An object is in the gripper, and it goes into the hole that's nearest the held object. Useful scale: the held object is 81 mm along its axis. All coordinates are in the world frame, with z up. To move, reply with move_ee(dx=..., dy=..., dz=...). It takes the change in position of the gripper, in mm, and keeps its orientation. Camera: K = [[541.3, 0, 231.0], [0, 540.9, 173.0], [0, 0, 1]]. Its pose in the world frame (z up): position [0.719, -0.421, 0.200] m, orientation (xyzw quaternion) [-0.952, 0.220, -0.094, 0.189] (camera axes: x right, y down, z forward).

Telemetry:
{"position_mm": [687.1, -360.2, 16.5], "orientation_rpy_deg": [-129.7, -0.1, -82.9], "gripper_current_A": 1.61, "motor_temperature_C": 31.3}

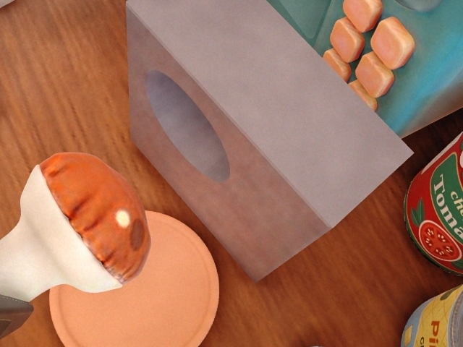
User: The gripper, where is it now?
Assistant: [687.1, -360.2, 16.5]
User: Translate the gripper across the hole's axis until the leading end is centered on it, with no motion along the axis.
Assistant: move_ee(dx=-2.5, dy=9.3, dz=-5.0)
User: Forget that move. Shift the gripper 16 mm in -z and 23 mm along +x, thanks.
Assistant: move_ee(dx=23.0, dy=0.0, dz=-16.0)
